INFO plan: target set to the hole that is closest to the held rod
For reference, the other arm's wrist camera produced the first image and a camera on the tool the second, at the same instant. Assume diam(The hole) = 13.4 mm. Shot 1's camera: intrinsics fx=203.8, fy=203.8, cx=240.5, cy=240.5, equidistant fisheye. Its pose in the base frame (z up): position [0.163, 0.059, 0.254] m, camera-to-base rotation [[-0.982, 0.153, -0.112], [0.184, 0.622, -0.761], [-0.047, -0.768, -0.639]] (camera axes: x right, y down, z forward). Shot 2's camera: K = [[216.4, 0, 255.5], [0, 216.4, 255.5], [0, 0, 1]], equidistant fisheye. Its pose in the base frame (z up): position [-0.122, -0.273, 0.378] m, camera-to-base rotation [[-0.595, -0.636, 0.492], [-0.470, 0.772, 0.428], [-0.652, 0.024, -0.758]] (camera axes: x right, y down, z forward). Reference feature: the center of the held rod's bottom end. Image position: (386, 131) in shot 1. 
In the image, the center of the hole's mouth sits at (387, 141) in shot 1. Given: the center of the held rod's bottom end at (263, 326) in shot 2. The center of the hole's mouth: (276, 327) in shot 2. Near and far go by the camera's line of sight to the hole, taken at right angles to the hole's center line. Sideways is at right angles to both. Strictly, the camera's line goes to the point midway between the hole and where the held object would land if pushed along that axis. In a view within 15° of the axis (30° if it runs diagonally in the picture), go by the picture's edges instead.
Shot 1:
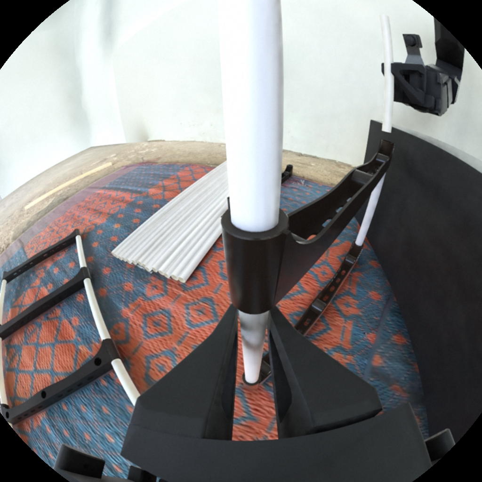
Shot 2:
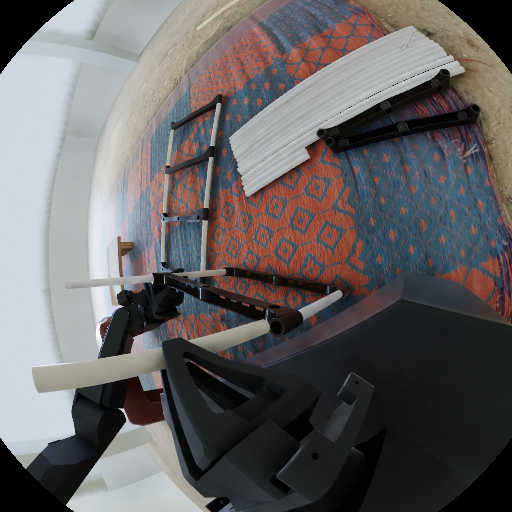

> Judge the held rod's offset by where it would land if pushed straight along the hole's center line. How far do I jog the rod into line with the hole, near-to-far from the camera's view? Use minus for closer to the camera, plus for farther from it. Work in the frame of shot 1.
+4 mm
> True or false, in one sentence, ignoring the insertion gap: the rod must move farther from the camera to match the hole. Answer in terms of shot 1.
True, it must move farther from the camera.
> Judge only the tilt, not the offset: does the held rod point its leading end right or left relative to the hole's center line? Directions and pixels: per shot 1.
Right
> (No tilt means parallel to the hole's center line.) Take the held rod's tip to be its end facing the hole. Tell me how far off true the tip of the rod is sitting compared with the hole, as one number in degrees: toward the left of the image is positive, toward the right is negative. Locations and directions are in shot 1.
-3°
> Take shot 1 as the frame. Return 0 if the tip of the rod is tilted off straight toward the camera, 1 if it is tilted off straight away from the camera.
0
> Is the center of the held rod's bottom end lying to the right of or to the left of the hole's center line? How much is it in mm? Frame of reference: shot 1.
Left, 5 mm
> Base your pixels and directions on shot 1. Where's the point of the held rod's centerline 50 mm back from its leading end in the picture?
(388, 96)
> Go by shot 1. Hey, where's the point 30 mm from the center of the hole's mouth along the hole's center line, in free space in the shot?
(391, 121)
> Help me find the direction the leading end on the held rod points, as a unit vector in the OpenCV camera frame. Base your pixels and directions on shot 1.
[0.07, 0.80, 0.59]
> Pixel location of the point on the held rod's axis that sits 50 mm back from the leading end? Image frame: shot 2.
(222, 340)
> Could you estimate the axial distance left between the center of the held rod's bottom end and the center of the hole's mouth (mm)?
14 mm
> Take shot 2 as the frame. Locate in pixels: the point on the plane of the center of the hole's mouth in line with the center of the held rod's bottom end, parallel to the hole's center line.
(272, 322)
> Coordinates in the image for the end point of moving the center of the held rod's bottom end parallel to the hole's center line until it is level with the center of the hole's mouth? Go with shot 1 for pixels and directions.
(384, 140)
